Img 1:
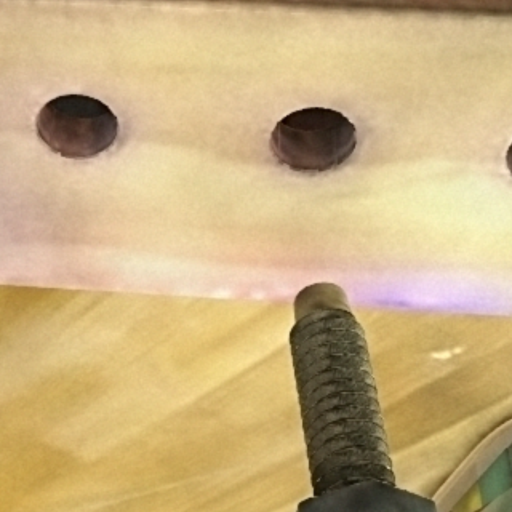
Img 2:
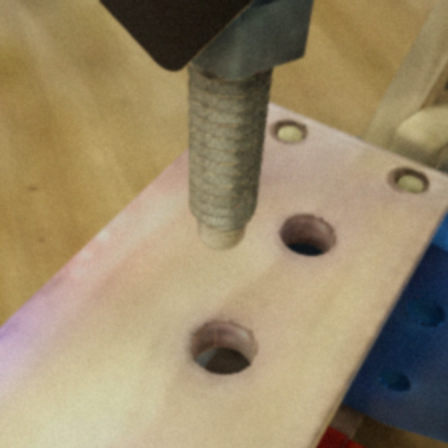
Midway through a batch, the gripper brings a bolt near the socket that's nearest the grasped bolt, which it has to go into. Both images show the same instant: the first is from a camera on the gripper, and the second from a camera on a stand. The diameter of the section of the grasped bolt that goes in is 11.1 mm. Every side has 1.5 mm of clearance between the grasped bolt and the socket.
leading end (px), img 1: (319, 298)
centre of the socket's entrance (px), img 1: (312, 140)
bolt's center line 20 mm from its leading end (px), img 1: (337, 397)
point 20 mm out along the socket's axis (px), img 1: (315, 224)
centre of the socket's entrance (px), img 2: (224, 346)
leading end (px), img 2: (221, 233)
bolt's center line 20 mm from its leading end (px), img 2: (225, 151)
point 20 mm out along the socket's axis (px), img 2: (228, 286)
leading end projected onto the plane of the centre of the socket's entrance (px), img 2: (214, 344)
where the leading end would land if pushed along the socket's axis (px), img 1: (314, 149)
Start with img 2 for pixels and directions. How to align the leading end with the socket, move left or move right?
right
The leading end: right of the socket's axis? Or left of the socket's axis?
left
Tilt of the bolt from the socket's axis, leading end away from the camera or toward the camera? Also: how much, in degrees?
away, 6°
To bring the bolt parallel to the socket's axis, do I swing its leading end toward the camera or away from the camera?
toward
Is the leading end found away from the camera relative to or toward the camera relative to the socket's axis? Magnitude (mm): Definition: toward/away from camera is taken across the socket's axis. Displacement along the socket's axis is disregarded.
away, 0.4 mm
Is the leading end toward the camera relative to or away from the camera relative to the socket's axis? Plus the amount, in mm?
away, 0.4 mm
